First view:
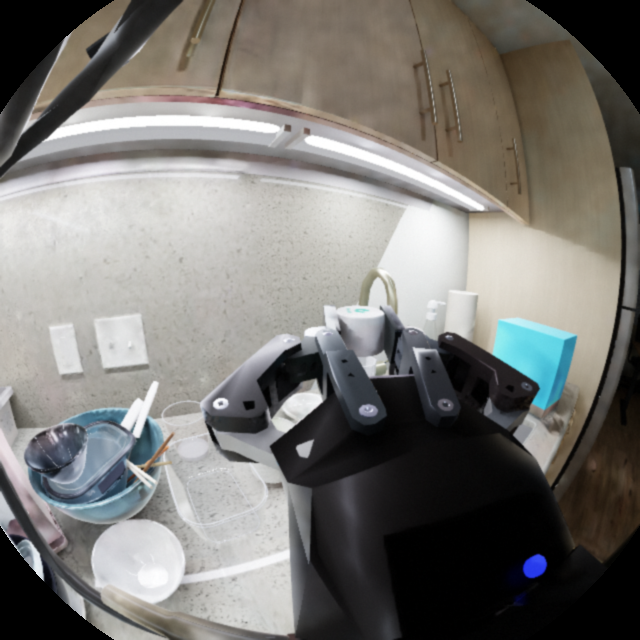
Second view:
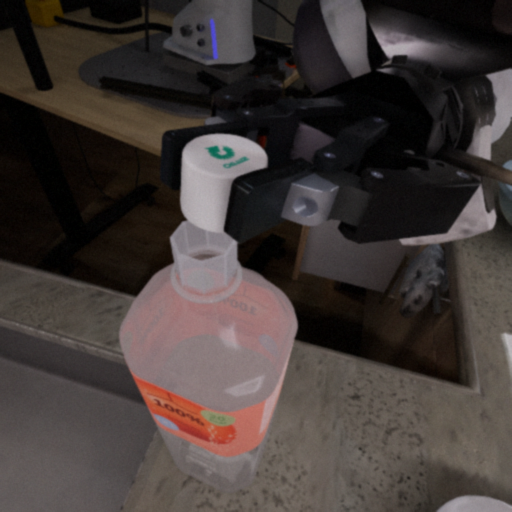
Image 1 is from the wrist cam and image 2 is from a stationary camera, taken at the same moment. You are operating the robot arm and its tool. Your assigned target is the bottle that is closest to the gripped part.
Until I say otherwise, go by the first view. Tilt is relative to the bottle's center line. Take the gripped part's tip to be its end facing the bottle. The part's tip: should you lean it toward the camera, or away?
toward

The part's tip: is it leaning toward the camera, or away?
away

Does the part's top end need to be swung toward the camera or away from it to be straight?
The top end needs to be swung away from the camera.

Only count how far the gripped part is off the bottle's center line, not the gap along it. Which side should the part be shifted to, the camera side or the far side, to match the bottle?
The far side, 9.5 mm.

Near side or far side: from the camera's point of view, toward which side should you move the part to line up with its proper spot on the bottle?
Far side
